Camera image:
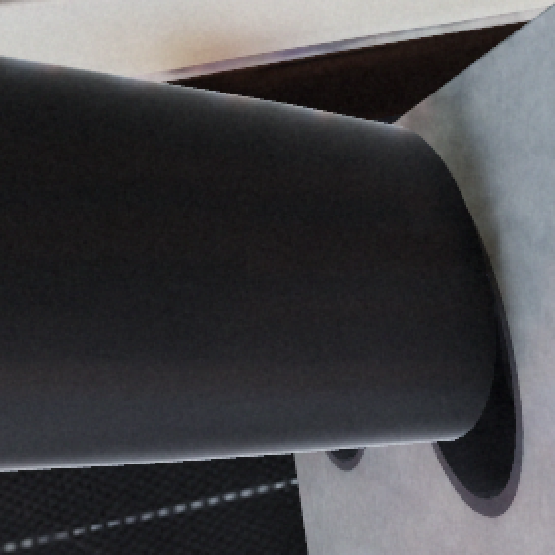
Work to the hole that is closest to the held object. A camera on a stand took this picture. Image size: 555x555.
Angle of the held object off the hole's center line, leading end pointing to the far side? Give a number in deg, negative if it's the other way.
11

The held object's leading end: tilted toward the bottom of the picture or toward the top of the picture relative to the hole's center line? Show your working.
Leading end at (424, 284)
30 mm back along its center line: (214, 275)
If it were straight, that would be at (200, 297)
The difference has a component of 19.8 px toward the top of the picture
At about 8.33 px/mm, that's 19.8 / 8.33 = 2.4 mm
Its rear end leans asin(2.4 / 30) = 5° that way, so its leading end points toward the bottom of the picture
So: Down

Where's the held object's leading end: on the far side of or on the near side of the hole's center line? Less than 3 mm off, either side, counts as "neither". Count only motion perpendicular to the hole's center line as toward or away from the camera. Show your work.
Leading end at (424, 284), hole at (455, 343)
Gap along the axis ≈ 4.8 mm
Pushed straight in, it lands at (456, 282)
Its miss has a component of 6.4 px to the near side
Scale that way ≈ 2.97 px/mm
Offset = 6.4 / 2.97 = 2.2 mm
So: neither
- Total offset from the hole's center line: 8.7 mm
